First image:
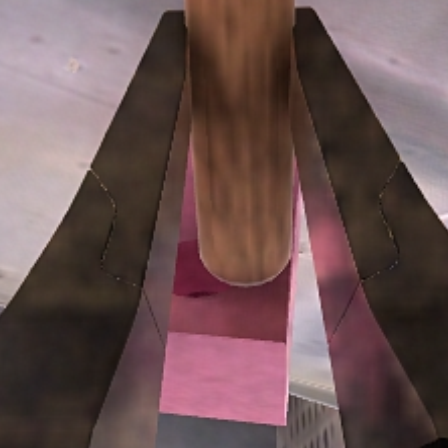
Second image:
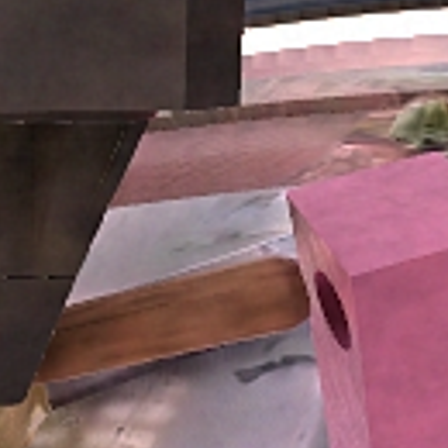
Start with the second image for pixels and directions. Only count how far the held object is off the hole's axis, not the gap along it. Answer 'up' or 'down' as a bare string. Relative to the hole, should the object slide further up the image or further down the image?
down
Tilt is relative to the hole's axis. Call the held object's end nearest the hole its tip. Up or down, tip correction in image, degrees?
Up 4°
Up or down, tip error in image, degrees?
Down 4°
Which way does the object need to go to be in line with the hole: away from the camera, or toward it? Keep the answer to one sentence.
It needs to go toward the camera.
